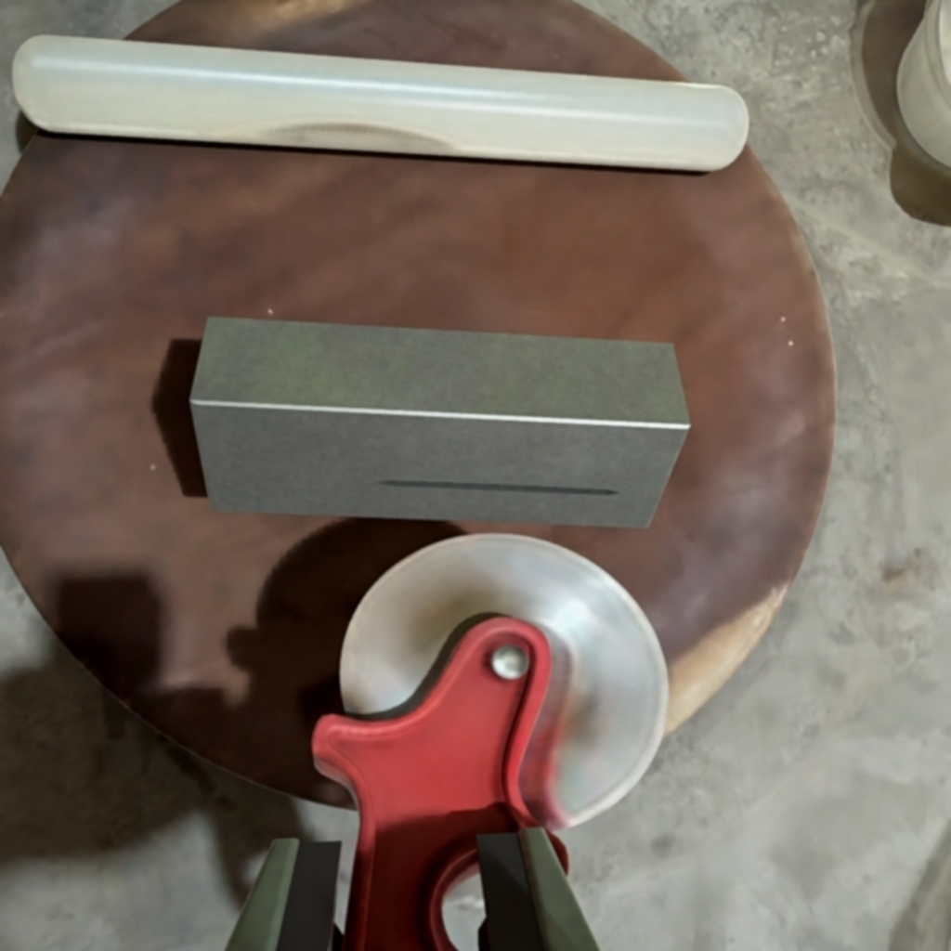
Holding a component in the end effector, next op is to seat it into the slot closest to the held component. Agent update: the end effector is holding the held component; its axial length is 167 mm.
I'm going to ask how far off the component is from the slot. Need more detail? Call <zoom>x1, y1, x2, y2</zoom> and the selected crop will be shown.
<zoom>320, 410, 810, 900</zoom>
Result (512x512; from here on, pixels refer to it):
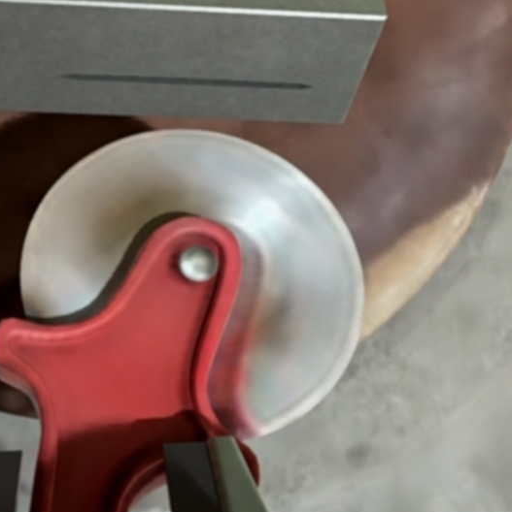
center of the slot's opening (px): [186, 81]
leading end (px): [187, 129]
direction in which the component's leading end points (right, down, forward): [-0.03, -0.78, 0.63]
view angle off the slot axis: 52°
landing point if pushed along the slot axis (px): [185, 84]

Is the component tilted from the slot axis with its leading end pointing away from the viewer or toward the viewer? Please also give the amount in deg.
0°

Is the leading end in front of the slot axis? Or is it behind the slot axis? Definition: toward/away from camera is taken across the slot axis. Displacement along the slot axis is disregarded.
behind

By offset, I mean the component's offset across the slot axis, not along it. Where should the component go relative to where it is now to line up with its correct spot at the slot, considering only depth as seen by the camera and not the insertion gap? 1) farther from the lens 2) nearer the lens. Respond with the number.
2
